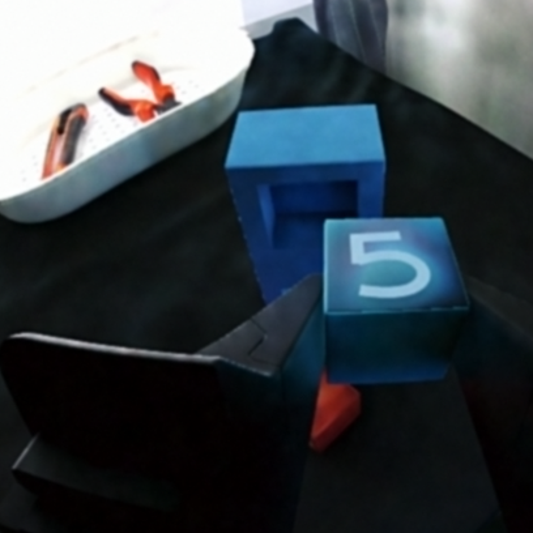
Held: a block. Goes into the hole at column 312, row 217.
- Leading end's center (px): (380, 260)
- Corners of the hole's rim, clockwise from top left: (256, 184), (360, 179), (360, 246), (271, 249)
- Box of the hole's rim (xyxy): [256, 179, 360, 249]
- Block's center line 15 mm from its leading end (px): (386, 302)
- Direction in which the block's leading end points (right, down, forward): [-0.01, -0.58, 0.82]
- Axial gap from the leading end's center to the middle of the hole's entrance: 27 mm
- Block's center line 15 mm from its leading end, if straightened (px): (385, 307)
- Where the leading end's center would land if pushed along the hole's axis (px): (372, 192)
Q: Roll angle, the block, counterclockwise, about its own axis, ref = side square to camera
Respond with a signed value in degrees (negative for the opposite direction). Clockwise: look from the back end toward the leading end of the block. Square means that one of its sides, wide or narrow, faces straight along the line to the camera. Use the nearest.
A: -10
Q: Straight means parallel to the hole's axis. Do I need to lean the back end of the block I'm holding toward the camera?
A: No.
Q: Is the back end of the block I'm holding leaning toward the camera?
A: Yes.
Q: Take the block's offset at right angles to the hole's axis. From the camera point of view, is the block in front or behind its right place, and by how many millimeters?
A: In front, 11 mm
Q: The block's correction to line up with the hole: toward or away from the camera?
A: Away
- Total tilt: 8°
